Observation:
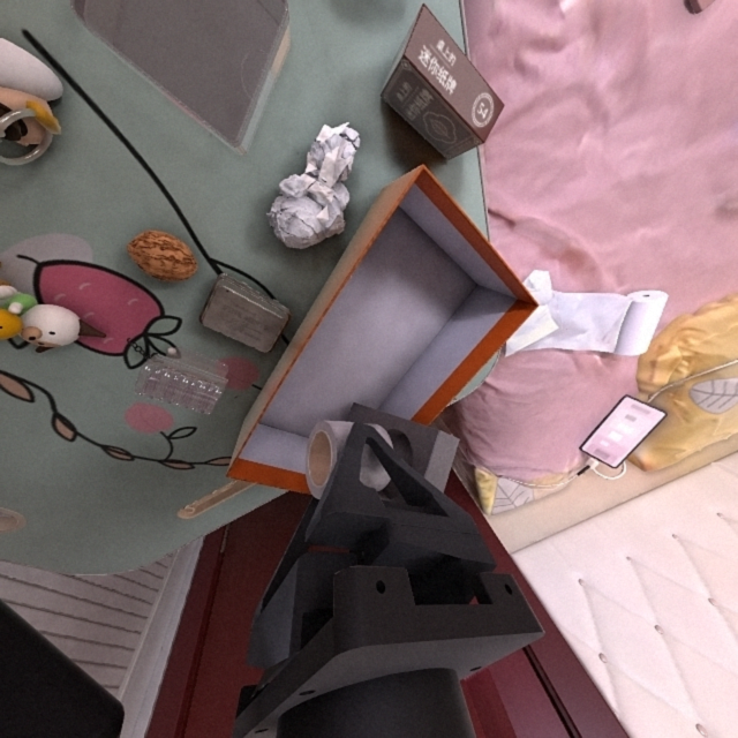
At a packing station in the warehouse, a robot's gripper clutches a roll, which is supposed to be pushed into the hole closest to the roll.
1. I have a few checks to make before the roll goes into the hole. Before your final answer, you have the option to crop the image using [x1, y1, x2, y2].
[290, 380, 450, 540]
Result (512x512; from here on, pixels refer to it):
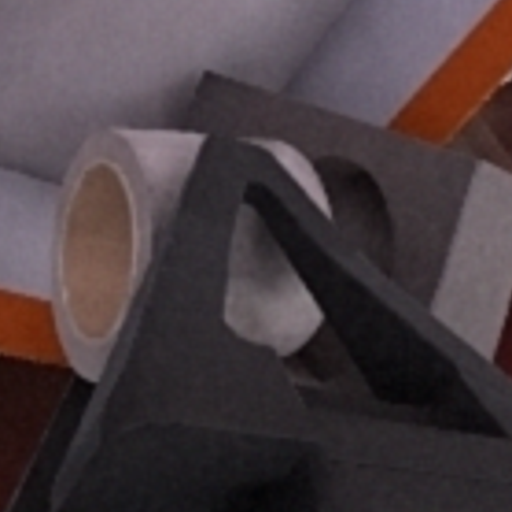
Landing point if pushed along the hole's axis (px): (323, 260)
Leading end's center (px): (269, 243)
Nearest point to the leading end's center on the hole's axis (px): (260, 245)

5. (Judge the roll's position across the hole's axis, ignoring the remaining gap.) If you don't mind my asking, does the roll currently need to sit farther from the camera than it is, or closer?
farther
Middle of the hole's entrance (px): (313, 262)

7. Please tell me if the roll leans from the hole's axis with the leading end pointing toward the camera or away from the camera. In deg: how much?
Away, 2°

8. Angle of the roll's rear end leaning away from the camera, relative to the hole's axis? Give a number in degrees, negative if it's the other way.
-2
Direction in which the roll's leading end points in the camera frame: [0.80, 0.19, 0.56]
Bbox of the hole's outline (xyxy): [247, 155, 394, 384]

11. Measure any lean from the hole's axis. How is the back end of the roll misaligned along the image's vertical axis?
Tilted down
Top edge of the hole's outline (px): (339, 155)
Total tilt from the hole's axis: 14°
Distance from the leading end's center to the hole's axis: 3.3 mm
